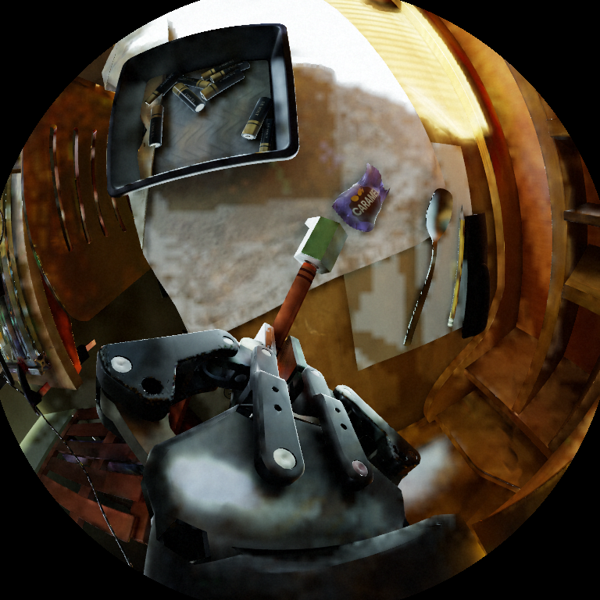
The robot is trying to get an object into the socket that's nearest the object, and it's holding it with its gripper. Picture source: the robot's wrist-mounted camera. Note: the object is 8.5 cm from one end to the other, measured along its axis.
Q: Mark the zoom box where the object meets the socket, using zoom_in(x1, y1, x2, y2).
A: zoom_in(250, 220, 350, 320)
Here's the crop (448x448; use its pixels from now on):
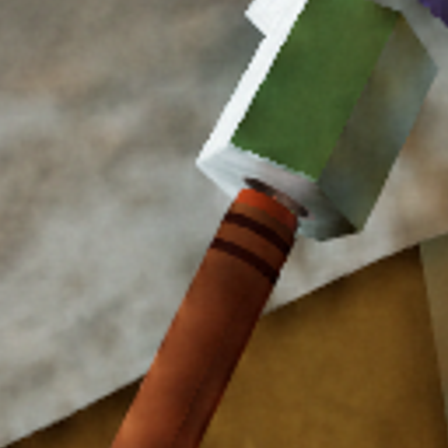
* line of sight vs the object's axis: 68°

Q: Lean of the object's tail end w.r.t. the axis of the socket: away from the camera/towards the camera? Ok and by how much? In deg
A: towards, 4°

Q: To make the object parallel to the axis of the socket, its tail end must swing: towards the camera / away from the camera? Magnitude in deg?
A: away, 4°
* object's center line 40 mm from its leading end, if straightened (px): [158, 426]
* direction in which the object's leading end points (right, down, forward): [0.42, -0.88, 0.22]
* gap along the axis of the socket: 2.1 mm

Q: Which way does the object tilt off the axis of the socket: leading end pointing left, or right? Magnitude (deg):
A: left, 1°
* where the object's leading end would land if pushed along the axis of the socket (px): [277, 194]
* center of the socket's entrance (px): [276, 197]
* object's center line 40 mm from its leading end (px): [164, 427]
